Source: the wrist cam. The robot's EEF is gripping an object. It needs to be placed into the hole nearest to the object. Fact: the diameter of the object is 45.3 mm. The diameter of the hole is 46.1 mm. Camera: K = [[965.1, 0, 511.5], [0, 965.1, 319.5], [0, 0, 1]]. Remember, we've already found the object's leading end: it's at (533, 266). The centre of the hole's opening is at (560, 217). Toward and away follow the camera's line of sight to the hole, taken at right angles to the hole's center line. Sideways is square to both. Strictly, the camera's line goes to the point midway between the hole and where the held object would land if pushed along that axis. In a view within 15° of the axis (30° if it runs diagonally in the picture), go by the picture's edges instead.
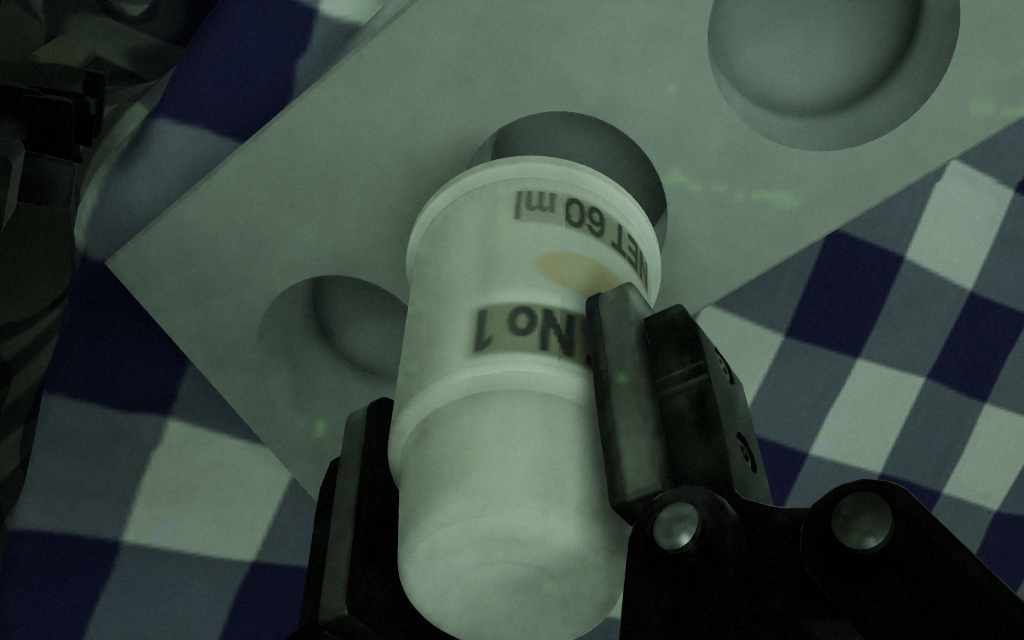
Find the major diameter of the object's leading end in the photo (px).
252

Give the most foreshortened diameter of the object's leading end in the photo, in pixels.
207

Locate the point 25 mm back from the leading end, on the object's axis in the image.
(526, 355)

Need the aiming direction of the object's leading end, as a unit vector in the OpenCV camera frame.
[0.06, -0.61, 0.79]

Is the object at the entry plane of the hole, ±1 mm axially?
no

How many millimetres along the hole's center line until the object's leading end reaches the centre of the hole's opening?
37.8 mm

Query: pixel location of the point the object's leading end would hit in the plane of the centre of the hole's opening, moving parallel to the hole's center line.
(561, 206)

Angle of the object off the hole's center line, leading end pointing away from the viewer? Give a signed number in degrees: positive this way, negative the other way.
-11

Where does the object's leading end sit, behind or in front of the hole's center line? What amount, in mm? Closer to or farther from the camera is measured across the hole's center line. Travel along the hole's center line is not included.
2.6 mm in front

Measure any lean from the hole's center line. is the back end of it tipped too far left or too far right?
right

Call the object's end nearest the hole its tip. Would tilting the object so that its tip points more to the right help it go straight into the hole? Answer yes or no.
yes
